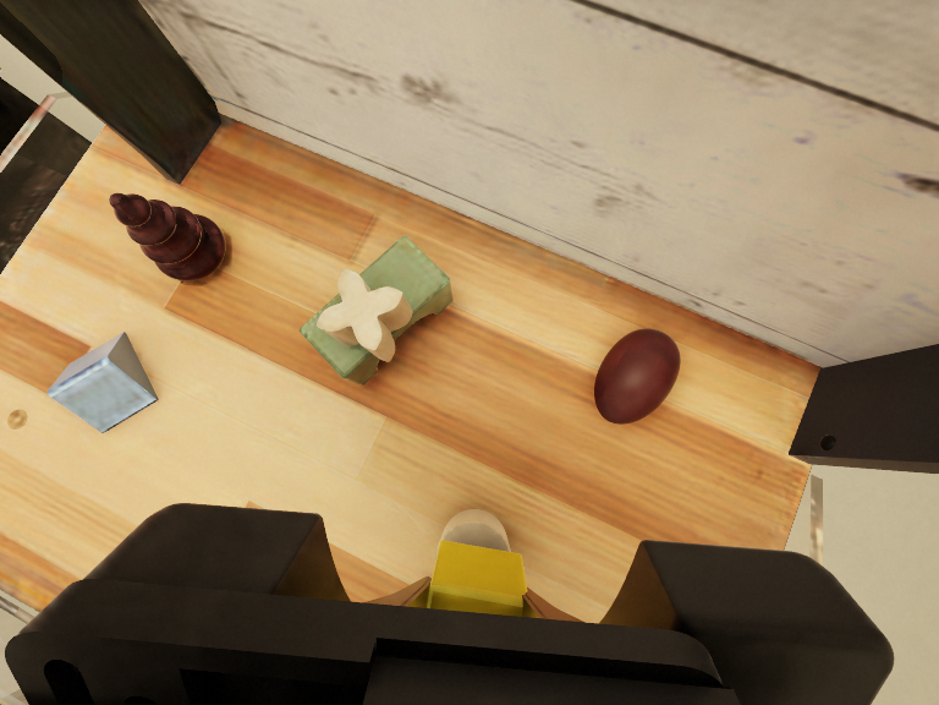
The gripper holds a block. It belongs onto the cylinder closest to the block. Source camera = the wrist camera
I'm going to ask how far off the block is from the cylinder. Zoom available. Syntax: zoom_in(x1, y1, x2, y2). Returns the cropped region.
zoom_in(400, 485, 620, 705)
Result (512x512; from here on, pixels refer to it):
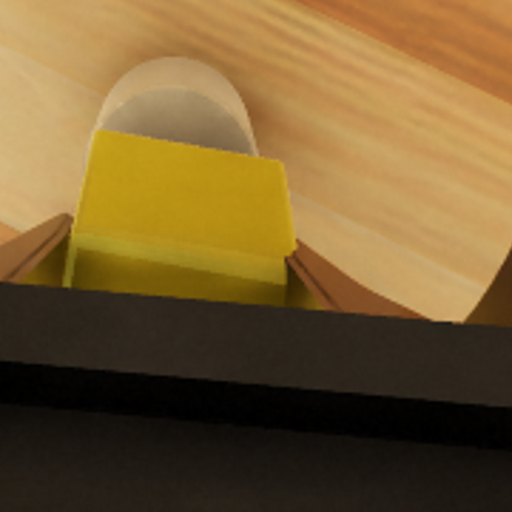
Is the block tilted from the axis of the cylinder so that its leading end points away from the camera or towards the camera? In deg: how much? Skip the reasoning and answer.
13° towards
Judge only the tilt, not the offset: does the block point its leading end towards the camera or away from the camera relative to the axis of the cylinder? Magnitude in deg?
13° towards
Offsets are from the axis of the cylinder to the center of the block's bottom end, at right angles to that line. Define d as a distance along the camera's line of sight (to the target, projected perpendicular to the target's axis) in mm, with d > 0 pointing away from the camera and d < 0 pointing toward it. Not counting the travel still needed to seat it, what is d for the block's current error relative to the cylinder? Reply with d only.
6
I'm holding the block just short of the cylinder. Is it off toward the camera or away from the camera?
It's off away from the camera.
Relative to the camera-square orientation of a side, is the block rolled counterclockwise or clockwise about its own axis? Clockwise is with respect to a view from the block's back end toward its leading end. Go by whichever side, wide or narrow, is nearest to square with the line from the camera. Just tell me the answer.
clockwise
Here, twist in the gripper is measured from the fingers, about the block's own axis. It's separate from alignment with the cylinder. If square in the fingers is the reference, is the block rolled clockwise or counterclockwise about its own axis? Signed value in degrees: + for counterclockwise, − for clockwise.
-6
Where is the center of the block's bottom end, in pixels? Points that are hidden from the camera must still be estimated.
(174, 234)
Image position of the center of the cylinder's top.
(171, 180)
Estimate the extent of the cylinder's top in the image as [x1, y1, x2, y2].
[81, 85, 261, 278]
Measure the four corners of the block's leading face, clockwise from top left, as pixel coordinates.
(95, 124), (284, 157), (253, 344), (65, 310)
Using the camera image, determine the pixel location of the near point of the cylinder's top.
(176, 84)
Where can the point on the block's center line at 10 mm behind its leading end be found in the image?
(172, 273)
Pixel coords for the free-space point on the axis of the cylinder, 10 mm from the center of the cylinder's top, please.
(170, 199)
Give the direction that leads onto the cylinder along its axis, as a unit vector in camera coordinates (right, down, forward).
[0.03, 0.20, 0.98]
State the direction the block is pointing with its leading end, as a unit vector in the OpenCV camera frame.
[0.04, -0.02, 1.00]
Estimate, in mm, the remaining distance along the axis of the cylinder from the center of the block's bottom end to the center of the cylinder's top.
Unclear when looking along the axis: probably 0 to 13 mm. A side view would settle it.
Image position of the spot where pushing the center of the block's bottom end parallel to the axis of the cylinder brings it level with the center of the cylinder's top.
(174, 222)
